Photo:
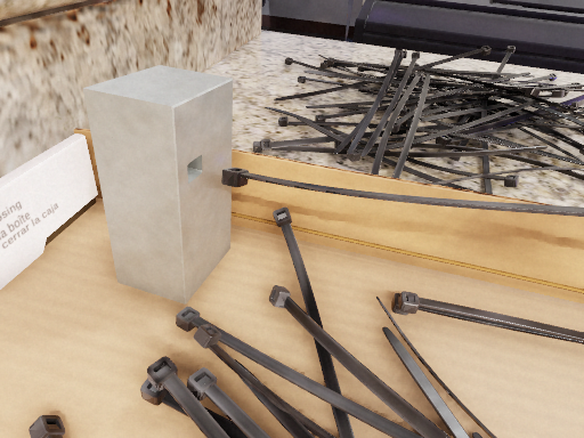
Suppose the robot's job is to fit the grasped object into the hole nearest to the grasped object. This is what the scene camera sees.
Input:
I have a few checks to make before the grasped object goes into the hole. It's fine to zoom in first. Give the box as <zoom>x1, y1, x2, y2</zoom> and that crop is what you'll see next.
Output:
<zoom>150, 100, 320, 270</zoom>
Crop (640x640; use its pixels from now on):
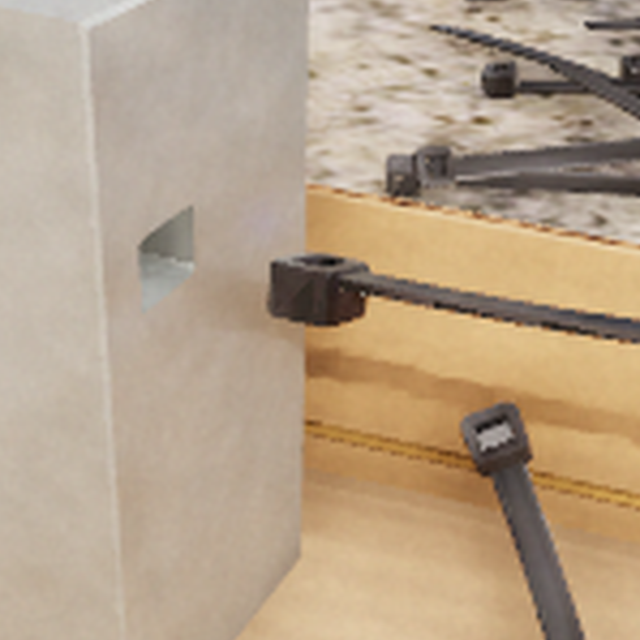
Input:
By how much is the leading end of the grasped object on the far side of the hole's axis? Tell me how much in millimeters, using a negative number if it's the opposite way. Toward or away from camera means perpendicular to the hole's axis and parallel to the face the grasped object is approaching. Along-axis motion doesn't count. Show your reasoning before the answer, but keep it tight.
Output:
Leading end at (280,281), hole at (167,257)
Gap along the axis ≈ 11.3 mm
Pushed straight in, it lands at (169,255)
Its miss has a component of 0.8 px further from the camera
Scale that way ≈ 5.11 px/mm
Offset = 0.8 / 5.11 = 0.2 mm
Answer: 0.2
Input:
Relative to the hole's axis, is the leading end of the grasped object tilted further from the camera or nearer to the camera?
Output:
Further
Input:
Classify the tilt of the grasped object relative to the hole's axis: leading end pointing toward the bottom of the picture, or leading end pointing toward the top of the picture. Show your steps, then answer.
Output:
Leading end at (280,281)
30 mm back along its center line: (597,322)
If it were straight, that would be at (597,357)
The difference has a component of 33.2 px toward the top of the picture
At about 11.72 px/mm, that's 33.2 / 11.72 = 2.8 mm
Its rear end leans asin(2.8 / 30) = 5° that way, so its leading end points toward the bottom of the picture
Answer: Down
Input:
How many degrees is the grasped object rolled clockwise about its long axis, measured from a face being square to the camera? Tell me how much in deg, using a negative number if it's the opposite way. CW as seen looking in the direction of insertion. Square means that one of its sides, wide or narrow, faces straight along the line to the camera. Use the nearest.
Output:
-13
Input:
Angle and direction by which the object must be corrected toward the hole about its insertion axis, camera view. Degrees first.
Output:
14° counterclockwise
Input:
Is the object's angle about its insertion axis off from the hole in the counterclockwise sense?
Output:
No.
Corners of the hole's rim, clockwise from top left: (137,242), (193,202), (195,272), (141,315)
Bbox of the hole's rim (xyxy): [137, 202, 195, 315]
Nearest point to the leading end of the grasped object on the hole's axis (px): (279,284)
